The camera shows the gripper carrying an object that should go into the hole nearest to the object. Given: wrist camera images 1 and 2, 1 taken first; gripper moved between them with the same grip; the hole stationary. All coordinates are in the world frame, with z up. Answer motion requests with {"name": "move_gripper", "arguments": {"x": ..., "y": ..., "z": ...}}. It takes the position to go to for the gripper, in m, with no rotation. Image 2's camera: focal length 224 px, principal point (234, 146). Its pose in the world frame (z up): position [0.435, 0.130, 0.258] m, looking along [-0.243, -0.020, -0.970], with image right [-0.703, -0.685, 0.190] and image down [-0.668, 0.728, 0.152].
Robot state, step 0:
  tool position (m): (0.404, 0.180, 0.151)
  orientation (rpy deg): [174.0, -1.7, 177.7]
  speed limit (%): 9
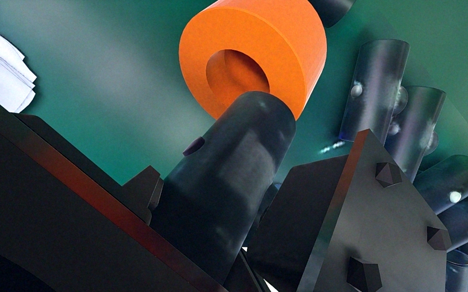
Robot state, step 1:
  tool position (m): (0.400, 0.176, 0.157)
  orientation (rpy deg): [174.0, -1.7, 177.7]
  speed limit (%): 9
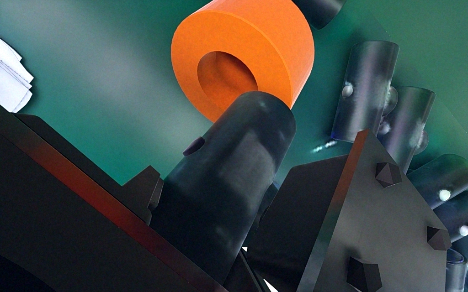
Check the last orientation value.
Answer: [174.0, -1.7, 177.7]
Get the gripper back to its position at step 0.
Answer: {"name": "move_gripper", "arguments": {"x": 0.404, "y": 0.180, "z": 0.151}}
